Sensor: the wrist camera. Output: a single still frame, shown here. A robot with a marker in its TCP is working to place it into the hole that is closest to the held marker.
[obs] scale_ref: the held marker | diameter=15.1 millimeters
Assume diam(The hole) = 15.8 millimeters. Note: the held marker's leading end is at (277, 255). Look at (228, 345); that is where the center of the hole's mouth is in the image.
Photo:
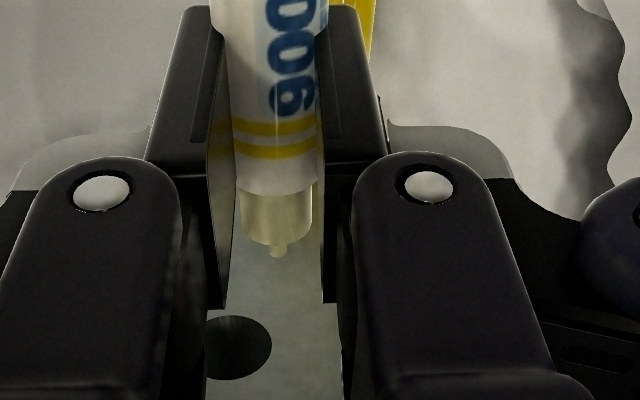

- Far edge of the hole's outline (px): (229, 315)
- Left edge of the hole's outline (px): (185, 348)
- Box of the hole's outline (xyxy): [185, 315, 271, 380]
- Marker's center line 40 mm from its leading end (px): (270, 40)
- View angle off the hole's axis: 43°
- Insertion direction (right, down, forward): [-0.04, 0.82, 0.57]

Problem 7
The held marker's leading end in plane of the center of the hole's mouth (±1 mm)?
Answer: No
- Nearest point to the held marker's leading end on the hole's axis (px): (224, 268)

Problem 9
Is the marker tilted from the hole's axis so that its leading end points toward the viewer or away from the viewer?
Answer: Away

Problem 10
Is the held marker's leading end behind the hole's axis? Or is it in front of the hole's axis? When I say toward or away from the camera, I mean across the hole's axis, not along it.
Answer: Behind

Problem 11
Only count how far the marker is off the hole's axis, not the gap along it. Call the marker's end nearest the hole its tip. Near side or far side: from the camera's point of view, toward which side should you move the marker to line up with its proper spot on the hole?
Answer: Near side

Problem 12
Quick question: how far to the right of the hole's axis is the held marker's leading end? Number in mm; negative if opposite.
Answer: 9

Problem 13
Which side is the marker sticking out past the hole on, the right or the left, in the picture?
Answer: right

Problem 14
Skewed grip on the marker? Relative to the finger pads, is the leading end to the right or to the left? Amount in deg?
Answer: Left, 1°

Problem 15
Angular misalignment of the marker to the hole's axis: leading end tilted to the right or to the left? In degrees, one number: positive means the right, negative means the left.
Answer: 2

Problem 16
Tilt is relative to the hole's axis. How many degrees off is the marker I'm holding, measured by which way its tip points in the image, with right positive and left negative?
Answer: 2°
